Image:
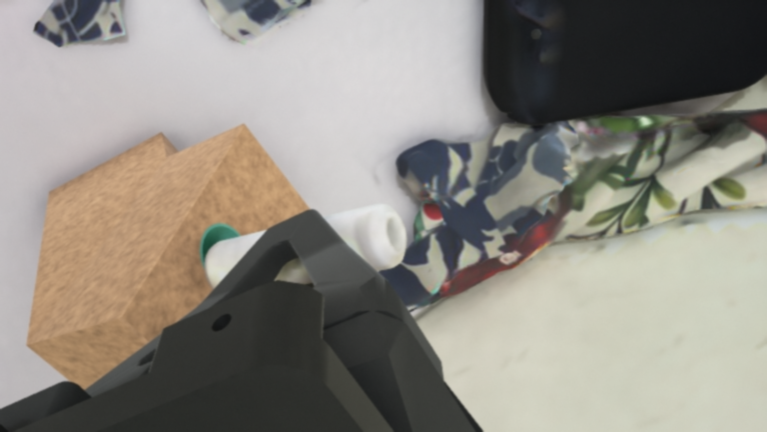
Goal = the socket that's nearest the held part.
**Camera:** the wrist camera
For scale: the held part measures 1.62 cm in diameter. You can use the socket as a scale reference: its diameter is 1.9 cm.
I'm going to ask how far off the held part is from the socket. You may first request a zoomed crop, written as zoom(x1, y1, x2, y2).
zoom(130, 120, 430, 420)
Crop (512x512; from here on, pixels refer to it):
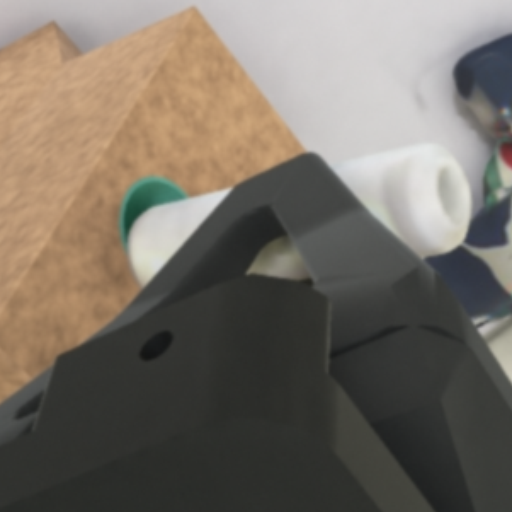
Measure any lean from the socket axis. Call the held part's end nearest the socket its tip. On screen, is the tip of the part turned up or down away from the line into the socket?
up
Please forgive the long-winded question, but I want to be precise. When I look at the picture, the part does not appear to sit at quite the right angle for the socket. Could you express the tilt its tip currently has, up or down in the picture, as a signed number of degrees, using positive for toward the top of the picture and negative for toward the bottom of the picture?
+4.0°
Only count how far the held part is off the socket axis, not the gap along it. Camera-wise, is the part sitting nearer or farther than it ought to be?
nearer
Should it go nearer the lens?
No
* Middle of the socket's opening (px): (164, 234)
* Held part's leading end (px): (153, 256)
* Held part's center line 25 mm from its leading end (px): (271, 232)
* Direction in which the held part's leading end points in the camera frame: [-0.85, 0.19, 0.48]
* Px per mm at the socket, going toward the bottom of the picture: 5.8
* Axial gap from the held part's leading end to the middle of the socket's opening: 3.1 mm
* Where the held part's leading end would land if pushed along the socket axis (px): (140, 261)
